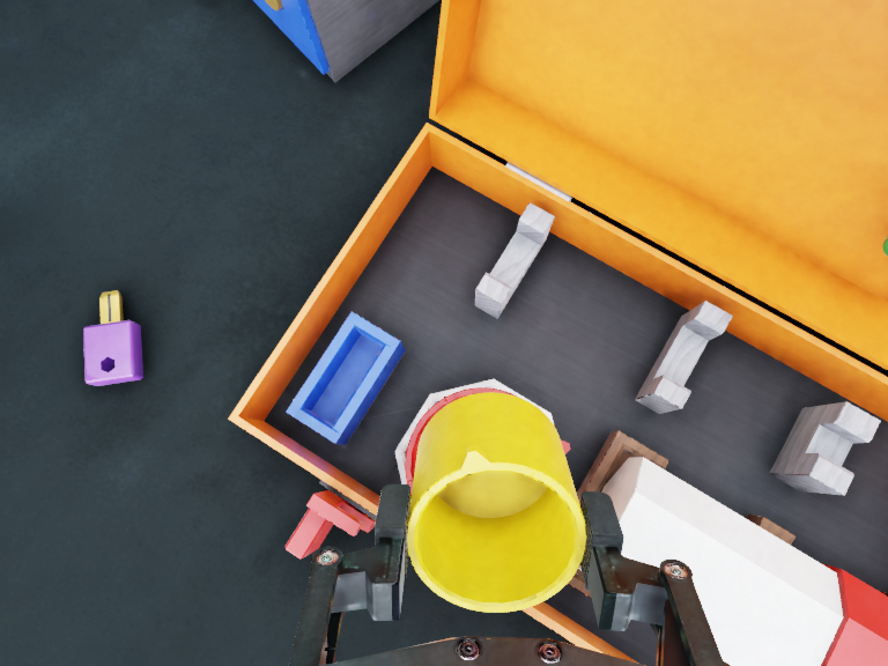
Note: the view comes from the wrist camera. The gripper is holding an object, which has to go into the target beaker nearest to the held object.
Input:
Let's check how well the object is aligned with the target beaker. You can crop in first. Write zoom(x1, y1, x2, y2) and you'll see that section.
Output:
zoom(340, 290, 610, 560)
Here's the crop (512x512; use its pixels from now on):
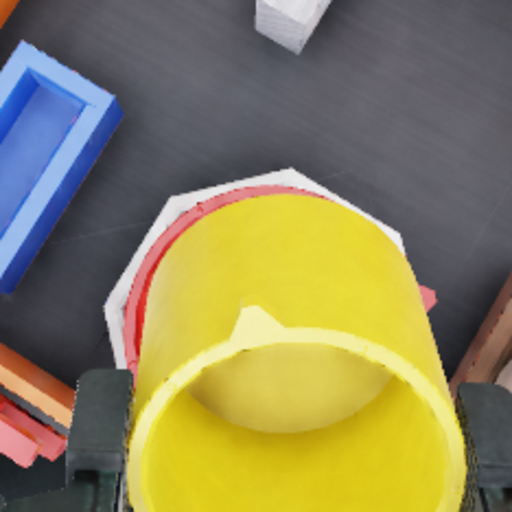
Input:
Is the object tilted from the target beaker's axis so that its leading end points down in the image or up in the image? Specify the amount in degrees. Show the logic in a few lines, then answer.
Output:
Leading end at (283, 319)
30 mm back along its center line: (291, 422)
If it were straight, that would be at (292, 318)
The difference has a component of 104.8 px down in the image
At about 6.86 px/mm, that's 104.8 / 6.86 = 15.3 mm
Its tail end leans asin(15.3 / 30) = 31° that way, so its leading end points up in the image
Answer: 31 degrees up
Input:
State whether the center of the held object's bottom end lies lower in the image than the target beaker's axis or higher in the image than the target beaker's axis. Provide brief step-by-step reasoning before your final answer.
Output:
Leading end at (283, 319), target beaker at (270, 333)
Gap along the axis ≈ 18.5 mm
Pushed straight in, it lands at (278, 319)
Its miss has a component of 14.1 px up in the image
Scale that way ≈ 5.41 px/mm
Offset = 14.1 / 5.41 = 2.6 mm
Answer: Higher
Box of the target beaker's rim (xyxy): [138, 198, 404, 472]
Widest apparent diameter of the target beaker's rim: 276 px
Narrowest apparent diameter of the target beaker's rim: 263 px
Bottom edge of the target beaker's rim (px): (272, 475)
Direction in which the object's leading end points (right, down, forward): [0.03, -0.33, 0.94]
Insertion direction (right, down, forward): [0.03, 0.20, 0.98]
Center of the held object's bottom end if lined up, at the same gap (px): (274, 334)
